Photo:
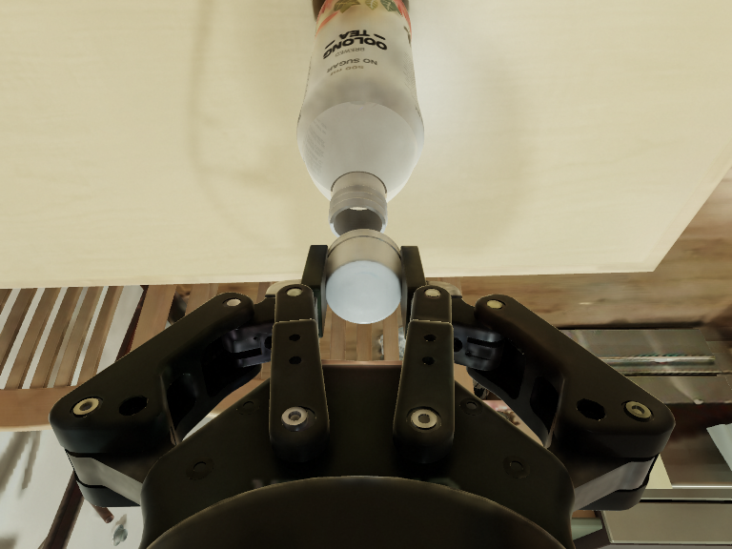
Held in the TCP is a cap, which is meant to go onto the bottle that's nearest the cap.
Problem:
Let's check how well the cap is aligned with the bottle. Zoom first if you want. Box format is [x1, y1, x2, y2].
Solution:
[270, 150, 470, 350]
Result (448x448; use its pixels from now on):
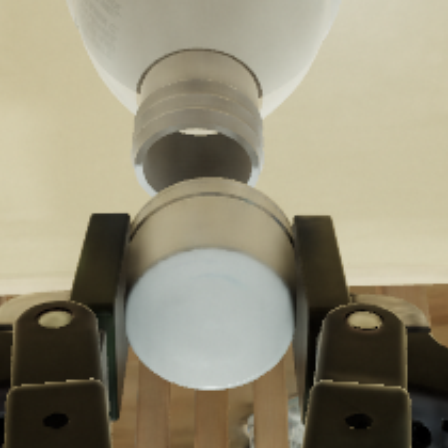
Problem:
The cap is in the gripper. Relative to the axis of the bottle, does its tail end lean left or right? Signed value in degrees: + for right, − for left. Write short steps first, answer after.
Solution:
Leading end at (211, 255)
20 mm back along its center line: (210, 312)
If it were straight, that would be at (209, 343)
The difference has a component of 0.6 px left
At about 5.75 px/mm, that's 0.6 / 5.75 = 0.1 mm
Its tail end leans asin(0.1 / 20) = 0° that way
=> 0
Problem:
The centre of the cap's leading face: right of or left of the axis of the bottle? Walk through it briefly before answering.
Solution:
Leading end at (211, 255), bottle at (197, 169)
Gap along the axis ≈ 19.6 mm
Pushed straight on, it lands at (212, 180)
Its miss has a component of 15.5 px right
Scale that way ≈ 4.99 px/mm
Offset = 15.5 / 4.99 = 3.1 mm
=> Right
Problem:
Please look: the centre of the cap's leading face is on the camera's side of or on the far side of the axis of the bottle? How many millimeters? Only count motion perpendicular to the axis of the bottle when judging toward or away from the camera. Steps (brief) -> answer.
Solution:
Leading end at (211, 255), bottle at (197, 169)
Gap along the axis ≈ 19.6 mm
Pushed straight on, it lands at (212, 180)
Its miss has a component of 10.8 px away from the camera
Scale that way ≈ 3.5 px/mm
Offset = 10.8 / 3.5 = 3.1 mm
=> 3.1 mm to the far side
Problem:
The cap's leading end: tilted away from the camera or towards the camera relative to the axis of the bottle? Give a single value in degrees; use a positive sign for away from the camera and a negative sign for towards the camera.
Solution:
21
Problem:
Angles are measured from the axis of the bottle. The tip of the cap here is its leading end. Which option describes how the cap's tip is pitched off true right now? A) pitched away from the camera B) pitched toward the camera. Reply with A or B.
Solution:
A
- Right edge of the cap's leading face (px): (297, 258)
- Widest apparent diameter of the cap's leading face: 173 px
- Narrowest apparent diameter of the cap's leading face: 151 px
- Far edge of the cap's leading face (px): (208, 328)
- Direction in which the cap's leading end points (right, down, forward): [0.01, -0.51, 0.86]
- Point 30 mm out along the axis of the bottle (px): (193, 288)
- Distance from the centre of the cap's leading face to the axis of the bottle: 4.4 mm
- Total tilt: 21°
